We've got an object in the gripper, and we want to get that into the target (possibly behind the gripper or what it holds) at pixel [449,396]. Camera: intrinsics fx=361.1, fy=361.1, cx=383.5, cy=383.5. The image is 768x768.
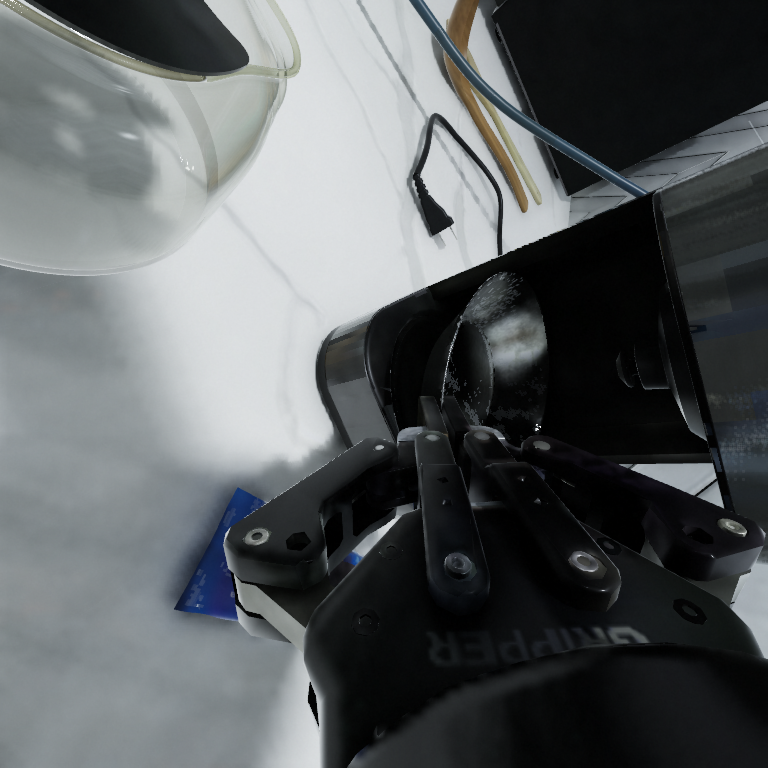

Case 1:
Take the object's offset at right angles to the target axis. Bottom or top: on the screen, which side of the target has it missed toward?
top
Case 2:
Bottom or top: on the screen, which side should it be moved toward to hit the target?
bottom
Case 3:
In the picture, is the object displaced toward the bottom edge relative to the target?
No
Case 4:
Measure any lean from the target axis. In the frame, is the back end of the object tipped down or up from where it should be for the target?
down
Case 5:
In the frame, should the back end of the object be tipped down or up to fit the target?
up
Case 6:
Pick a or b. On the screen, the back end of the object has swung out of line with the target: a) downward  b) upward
a
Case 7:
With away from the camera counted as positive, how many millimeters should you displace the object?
11 mm
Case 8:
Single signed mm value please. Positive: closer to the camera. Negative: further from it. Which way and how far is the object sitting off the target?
11
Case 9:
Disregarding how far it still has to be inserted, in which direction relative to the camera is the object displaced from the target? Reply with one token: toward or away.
toward
